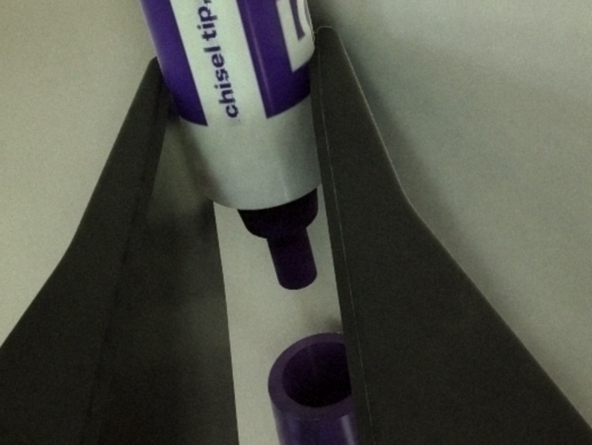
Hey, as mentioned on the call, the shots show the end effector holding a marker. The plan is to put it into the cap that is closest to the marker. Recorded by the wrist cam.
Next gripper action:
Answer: It's lined up and straight, so slide it straight in.
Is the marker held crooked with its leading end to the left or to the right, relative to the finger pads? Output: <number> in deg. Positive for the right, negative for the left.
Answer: -0.1
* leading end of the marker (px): (300, 287)
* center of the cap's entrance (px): (322, 373)
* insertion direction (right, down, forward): [0.18, 0.81, 0.55]
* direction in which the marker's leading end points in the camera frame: [0.18, 0.82, 0.54]
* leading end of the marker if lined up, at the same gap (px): (299, 288)
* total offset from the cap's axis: 0.2 mm
